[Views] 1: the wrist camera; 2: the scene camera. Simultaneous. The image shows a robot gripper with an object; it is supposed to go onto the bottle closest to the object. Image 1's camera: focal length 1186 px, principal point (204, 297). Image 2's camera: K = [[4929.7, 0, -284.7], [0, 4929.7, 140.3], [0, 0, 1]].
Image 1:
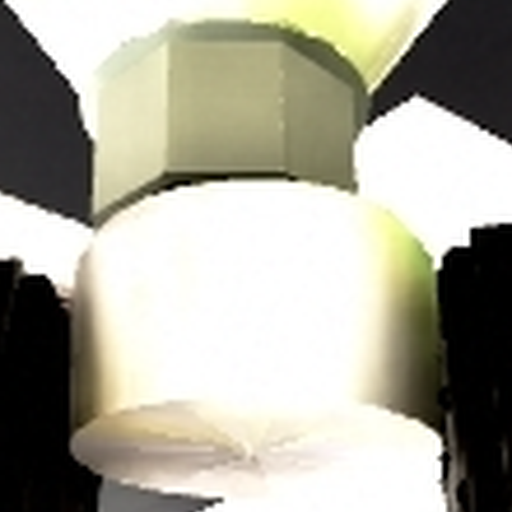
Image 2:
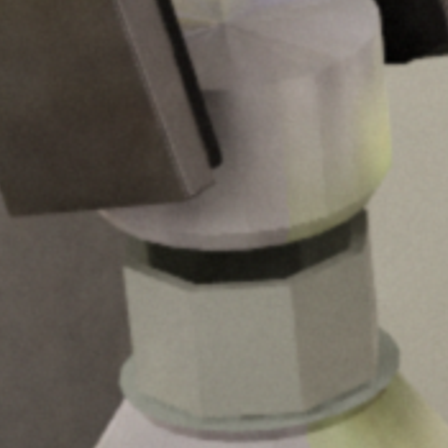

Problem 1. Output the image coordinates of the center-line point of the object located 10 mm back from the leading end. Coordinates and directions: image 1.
(254, 374)
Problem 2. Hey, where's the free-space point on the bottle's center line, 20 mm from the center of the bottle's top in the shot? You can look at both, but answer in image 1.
(226, 467)
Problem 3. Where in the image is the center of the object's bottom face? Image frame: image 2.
(235, 185)
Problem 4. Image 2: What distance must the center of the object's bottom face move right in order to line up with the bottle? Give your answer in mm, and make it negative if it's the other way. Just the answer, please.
0
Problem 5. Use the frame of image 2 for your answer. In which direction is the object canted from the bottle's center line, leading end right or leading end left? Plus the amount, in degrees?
1.9° left
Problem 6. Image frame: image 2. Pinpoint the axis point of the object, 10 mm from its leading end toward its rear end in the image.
(228, 87)
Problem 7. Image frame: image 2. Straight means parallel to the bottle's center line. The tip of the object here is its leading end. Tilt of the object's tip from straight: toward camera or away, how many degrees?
Away, 2.9°
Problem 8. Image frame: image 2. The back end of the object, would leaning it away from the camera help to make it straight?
Yes
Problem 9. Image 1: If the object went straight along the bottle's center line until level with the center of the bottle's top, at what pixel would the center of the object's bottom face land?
(254, 221)
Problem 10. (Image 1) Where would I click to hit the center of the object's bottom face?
(254, 257)
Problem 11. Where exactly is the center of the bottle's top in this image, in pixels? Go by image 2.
(245, 236)
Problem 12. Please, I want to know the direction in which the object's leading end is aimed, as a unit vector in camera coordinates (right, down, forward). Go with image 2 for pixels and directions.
[0.11, 0.90, 0.43]
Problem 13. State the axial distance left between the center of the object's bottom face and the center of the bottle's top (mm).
3
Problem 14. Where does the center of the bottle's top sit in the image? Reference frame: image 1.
(226, 241)
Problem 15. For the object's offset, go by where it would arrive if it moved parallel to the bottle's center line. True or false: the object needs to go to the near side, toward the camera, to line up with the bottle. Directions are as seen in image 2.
True
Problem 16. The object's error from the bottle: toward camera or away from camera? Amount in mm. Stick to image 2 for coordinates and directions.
Away from camera, 4 mm.
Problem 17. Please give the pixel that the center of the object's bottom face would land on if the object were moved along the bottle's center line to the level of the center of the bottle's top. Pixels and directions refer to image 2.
(239, 219)
